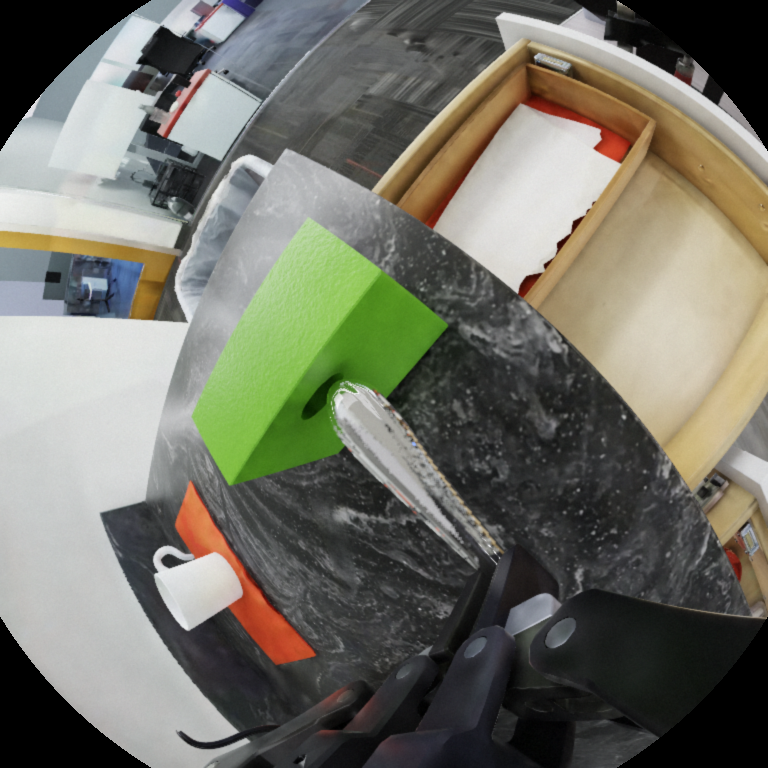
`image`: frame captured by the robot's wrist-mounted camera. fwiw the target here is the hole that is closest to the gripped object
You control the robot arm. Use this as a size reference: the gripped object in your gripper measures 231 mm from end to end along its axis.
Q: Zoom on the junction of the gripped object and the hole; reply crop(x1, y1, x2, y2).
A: crop(210, 330, 540, 660)
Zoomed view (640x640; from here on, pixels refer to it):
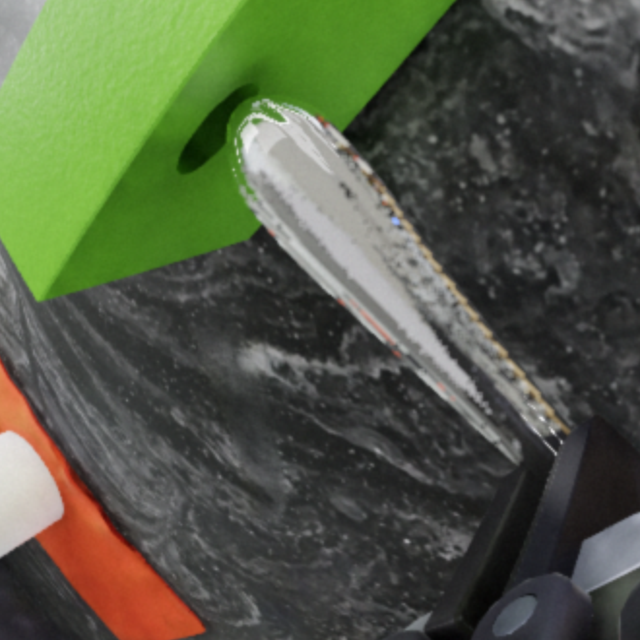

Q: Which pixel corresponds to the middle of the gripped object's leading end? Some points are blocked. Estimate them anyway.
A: (239, 108)

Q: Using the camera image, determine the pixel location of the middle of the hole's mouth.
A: (217, 130)

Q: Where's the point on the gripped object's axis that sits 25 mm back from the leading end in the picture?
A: (330, 210)

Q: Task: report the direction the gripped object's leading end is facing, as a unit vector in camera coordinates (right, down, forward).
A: [-0.66, -0.68, 0.34]

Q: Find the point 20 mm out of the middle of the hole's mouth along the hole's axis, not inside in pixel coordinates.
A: (283, 207)

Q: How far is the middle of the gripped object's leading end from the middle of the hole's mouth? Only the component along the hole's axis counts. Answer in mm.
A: 2.8 mm

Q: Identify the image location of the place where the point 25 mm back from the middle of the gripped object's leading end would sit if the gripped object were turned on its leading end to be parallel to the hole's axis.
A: (331, 210)

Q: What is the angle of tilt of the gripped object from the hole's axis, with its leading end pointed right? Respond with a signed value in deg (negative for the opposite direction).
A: 0

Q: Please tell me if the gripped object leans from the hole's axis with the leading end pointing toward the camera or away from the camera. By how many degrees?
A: away, 1°

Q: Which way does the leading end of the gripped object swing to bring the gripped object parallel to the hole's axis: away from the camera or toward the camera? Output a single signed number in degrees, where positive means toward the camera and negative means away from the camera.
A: 1

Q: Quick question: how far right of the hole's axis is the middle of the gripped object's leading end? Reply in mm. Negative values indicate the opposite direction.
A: 5.8

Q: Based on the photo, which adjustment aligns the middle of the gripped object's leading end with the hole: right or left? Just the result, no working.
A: left

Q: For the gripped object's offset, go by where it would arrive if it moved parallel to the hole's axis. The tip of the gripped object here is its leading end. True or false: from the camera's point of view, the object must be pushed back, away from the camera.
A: True
